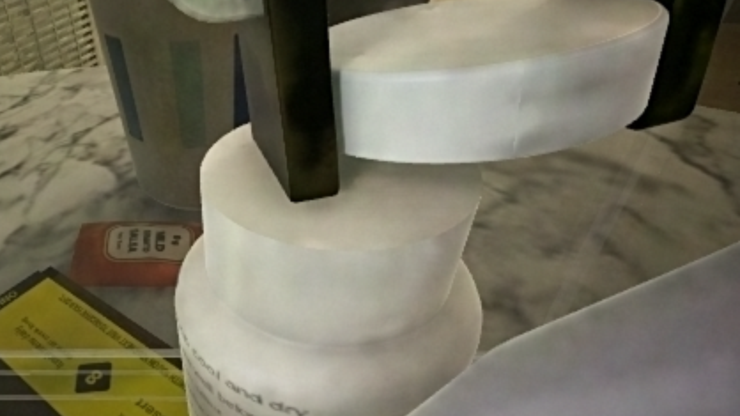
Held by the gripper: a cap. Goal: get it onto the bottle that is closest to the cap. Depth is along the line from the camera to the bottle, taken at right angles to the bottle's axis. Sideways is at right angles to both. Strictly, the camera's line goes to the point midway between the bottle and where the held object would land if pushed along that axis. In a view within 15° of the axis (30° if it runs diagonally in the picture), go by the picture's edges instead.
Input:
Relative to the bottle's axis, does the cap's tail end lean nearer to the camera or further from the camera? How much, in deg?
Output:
further, 6°

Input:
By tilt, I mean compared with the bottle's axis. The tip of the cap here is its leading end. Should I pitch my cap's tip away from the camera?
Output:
Yes.

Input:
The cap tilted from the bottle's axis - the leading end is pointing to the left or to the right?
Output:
right

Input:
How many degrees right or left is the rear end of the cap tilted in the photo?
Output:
8° left.

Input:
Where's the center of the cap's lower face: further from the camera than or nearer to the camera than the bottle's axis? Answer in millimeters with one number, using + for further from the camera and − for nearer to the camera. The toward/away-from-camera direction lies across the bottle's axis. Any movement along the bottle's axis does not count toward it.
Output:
13.7

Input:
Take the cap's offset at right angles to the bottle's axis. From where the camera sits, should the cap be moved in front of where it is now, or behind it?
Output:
in front

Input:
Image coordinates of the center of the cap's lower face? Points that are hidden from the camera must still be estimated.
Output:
(448, 103)

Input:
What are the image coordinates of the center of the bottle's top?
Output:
(332, 165)

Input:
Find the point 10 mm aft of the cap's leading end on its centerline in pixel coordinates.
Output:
(452, 36)

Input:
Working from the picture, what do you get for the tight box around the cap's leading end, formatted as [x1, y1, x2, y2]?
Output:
[295, 60, 647, 164]

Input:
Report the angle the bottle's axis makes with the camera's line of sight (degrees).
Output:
59°

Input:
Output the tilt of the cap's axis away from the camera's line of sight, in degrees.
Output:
72°

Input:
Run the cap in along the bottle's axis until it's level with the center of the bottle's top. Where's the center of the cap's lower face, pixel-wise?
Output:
(441, 133)
